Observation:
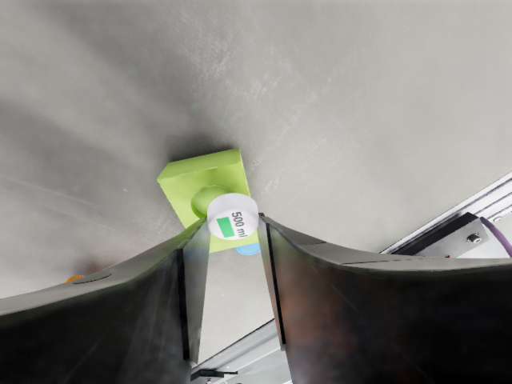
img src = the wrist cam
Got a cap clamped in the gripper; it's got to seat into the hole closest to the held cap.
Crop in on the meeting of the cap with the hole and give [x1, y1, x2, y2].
[150, 90, 310, 250]
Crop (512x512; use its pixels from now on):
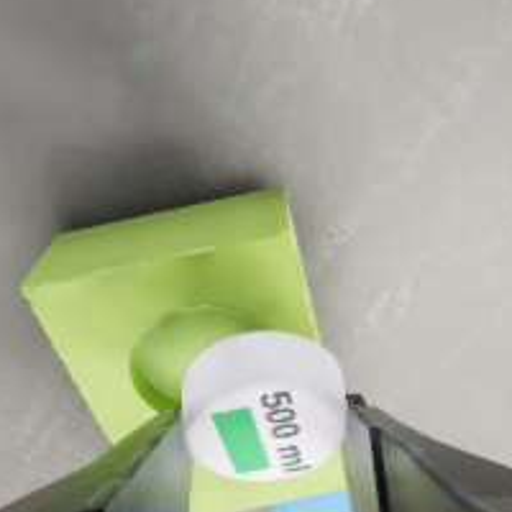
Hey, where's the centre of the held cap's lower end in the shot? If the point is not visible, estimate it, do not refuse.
(264, 389)
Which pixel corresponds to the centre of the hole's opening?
(209, 370)
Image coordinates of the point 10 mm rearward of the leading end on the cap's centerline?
(266, 428)
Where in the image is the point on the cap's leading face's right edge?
(341, 389)
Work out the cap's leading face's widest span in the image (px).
160 px
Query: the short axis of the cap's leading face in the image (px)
106 px
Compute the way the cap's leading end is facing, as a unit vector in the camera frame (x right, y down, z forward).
[-0.13, -0.66, 0.74]
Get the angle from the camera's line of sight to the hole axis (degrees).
38°
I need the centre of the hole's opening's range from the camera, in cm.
13.2 cm
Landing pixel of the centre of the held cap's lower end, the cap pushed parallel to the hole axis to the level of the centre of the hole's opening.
(263, 346)
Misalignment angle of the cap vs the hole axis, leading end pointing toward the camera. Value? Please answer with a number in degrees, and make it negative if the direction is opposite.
8
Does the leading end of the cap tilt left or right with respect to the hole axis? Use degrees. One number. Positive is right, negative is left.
-1
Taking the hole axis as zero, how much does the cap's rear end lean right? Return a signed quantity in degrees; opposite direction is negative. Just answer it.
1
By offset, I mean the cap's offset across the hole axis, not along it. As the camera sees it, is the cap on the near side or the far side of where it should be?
the near side
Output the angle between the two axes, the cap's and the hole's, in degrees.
8°
